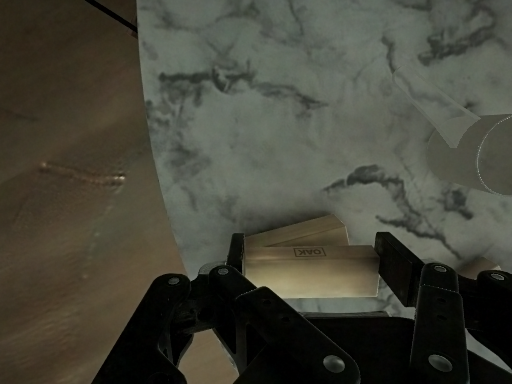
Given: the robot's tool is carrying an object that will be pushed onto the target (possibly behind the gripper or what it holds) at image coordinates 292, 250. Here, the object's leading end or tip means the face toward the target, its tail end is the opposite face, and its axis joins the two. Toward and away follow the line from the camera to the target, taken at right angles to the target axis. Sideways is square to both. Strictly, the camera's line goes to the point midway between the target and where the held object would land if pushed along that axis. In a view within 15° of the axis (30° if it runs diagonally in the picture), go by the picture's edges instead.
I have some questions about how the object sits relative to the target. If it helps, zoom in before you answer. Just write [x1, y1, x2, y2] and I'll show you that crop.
[180, 124, 440, 384]
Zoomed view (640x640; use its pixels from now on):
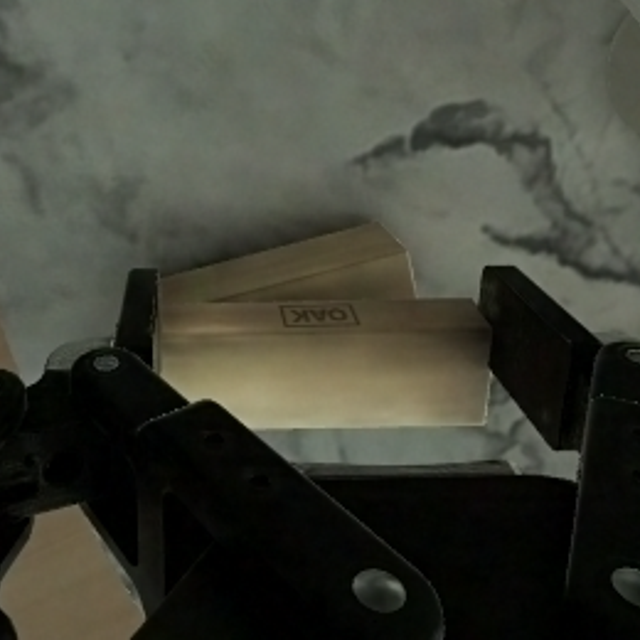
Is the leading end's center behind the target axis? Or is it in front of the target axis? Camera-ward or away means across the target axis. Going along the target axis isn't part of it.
behind
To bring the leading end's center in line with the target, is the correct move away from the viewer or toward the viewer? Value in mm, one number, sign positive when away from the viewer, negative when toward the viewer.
-5
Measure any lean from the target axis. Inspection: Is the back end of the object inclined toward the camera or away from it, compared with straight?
The back end is inclined 3° away from the camera.
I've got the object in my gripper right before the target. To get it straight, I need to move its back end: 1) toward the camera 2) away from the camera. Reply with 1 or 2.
1
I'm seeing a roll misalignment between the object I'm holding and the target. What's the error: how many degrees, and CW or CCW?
13° CW
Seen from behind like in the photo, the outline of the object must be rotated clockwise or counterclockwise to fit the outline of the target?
counterclockwise
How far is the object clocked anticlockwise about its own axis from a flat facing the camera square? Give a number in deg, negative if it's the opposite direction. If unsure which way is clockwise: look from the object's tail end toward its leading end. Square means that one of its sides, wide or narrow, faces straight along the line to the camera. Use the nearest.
-17
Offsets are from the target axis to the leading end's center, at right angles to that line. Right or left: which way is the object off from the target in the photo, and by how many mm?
Right, 5 mm
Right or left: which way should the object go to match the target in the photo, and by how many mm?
Left, 5 mm
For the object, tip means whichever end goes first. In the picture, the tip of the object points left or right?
right
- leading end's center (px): (311, 346)
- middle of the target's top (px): (275, 312)
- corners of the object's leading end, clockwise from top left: (153, 302), (472, 296), (462, 388), (156, 394)
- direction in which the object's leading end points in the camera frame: [-0.01, -0.31, 0.95]
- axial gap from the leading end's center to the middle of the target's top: 15 mm
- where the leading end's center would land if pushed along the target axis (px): (298, 319)
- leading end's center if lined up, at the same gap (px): (286, 338)
